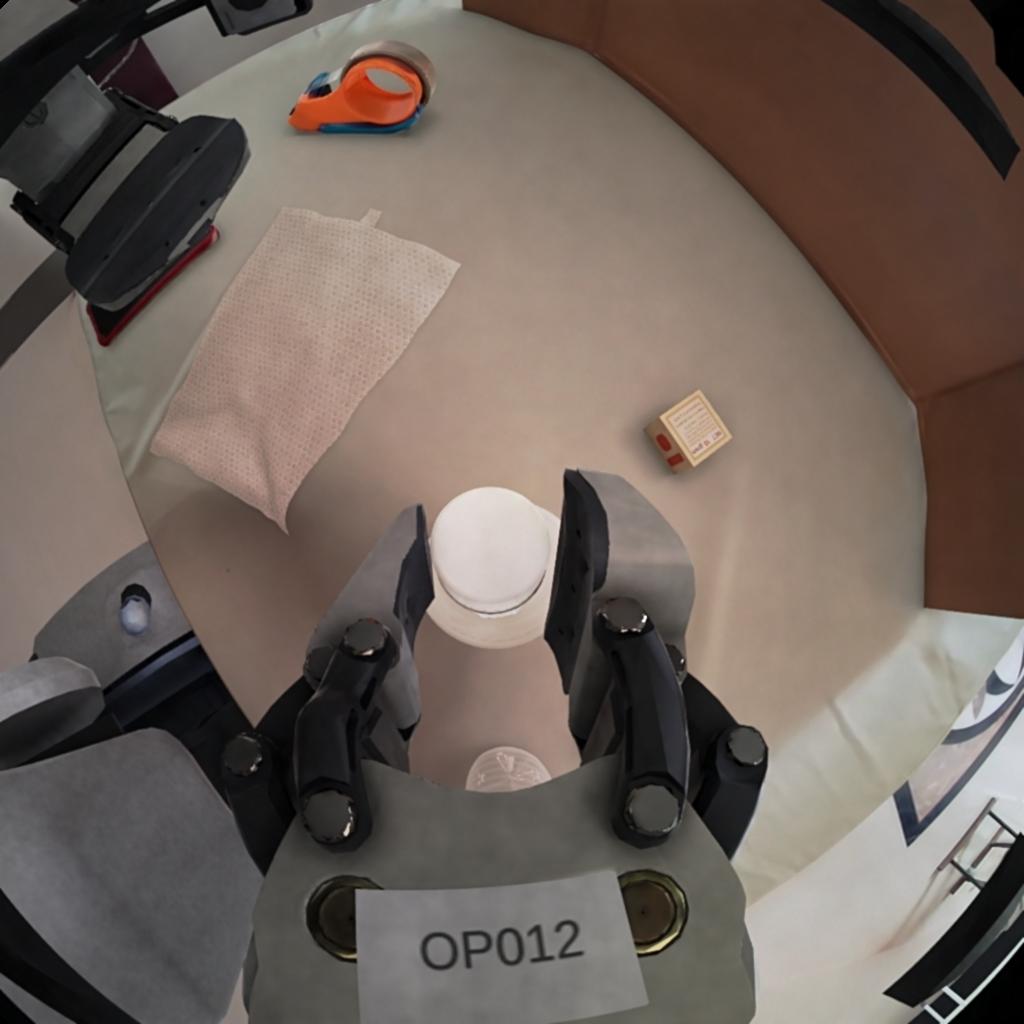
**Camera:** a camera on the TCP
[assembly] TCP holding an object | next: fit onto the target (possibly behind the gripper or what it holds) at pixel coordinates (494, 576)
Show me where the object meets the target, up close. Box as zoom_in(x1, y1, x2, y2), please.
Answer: zoom_in(360, 480, 590, 710)
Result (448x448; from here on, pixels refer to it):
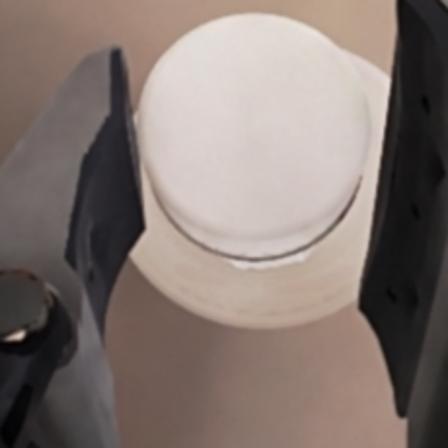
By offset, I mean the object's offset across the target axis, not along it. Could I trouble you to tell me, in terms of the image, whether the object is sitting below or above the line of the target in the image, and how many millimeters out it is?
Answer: Above, 5.2 mm
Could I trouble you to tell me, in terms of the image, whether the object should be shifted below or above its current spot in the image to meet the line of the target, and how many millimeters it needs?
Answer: Below, 5.2 mm
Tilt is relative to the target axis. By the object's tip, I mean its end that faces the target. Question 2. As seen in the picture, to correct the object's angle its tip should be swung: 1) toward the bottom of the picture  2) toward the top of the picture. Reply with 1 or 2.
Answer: 2
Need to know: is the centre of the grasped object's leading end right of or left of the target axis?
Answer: Left
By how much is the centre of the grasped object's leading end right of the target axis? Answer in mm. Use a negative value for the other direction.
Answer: -1.0
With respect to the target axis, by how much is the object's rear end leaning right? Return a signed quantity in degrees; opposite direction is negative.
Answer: -1
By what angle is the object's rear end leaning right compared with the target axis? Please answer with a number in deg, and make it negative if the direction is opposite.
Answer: -1
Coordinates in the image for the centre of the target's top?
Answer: (261, 187)
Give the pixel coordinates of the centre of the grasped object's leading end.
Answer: (255, 154)
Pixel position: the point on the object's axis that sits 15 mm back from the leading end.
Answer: (253, 131)
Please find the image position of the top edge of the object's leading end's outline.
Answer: (256, 51)
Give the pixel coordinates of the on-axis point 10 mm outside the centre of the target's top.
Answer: (262, 191)
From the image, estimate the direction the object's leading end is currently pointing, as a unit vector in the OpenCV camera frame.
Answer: [-0.02, 0.30, 0.95]
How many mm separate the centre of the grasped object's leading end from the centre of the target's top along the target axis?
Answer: Hard to tell from nearly end-on: roughly 1 to 17 mm. A look from the side would help.
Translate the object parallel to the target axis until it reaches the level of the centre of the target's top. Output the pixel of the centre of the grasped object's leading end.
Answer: (255, 153)
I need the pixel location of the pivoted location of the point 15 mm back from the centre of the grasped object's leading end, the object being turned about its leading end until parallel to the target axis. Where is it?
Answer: (255, 157)
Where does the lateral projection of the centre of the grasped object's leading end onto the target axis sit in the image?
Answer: (261, 189)
